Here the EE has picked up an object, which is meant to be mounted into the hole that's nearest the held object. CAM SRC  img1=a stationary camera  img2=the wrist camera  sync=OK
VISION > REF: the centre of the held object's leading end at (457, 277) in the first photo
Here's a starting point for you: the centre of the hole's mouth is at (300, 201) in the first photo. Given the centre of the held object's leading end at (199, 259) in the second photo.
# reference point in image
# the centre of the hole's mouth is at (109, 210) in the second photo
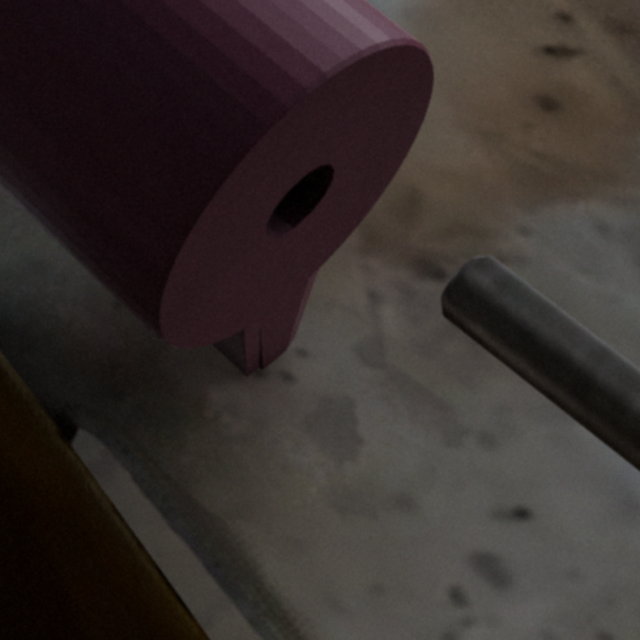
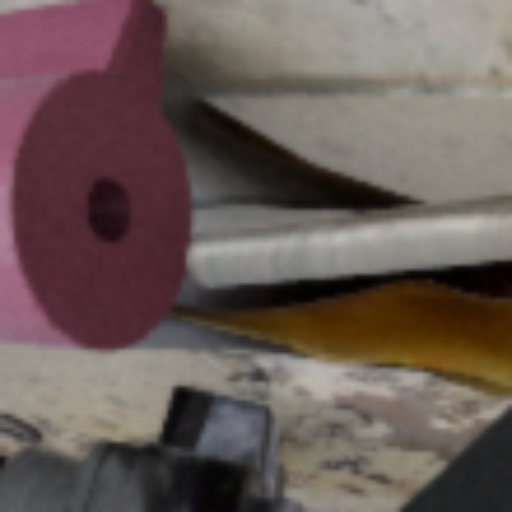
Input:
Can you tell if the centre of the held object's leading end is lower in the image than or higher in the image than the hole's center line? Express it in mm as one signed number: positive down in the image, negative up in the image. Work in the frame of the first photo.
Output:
-4.5
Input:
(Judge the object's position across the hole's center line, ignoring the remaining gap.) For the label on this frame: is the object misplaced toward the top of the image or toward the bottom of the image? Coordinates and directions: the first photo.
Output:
Top
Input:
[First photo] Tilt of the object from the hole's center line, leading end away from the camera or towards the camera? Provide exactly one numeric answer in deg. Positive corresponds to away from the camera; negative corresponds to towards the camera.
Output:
-3
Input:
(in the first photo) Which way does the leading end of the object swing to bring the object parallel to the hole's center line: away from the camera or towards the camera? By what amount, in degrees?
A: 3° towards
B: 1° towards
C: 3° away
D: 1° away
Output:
C
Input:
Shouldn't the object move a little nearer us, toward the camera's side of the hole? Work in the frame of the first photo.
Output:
No
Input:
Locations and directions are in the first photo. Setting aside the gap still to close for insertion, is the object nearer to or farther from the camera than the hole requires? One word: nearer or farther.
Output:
nearer
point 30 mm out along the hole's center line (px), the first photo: (519, 391)
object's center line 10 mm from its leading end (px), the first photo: (538, 344)
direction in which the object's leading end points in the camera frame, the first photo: [-0.69, -0.61, 0.38]
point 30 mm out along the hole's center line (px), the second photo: (273, 205)
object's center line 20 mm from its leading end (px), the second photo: (319, 249)
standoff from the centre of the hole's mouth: 19.5 mm
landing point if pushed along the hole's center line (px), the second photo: (96, 259)
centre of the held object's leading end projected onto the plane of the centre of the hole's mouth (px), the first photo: (313, 155)
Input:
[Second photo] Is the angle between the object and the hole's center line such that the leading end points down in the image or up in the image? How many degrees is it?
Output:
3° down
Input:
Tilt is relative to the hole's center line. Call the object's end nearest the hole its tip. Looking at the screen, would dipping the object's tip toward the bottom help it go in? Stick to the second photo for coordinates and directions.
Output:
No
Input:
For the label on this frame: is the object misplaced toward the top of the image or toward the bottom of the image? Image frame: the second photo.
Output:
Bottom
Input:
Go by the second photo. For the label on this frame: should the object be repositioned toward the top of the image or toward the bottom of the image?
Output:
Top
